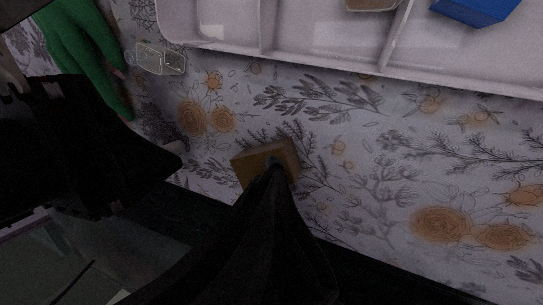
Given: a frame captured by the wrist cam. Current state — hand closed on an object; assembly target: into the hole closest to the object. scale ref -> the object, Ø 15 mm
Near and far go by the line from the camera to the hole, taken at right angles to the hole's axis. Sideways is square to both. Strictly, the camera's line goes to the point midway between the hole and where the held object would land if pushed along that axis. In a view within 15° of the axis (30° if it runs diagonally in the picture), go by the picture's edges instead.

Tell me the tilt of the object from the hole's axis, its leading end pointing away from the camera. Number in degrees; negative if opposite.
6
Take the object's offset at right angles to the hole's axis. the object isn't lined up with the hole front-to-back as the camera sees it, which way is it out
back, away from the camera
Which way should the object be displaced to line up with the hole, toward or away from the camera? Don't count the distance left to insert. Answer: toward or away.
toward
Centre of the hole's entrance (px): [273, 164]
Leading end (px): [276, 170]
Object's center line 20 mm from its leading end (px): [269, 181]
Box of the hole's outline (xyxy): [265, 156, 282, 172]
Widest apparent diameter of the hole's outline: 18 px
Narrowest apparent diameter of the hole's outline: 15 px
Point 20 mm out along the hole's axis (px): [265, 175]
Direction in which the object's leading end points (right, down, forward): [0.30, -0.31, 0.90]
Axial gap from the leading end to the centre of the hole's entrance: 0.9 mm
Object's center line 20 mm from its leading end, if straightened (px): [267, 182]
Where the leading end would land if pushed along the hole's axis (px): [276, 170]
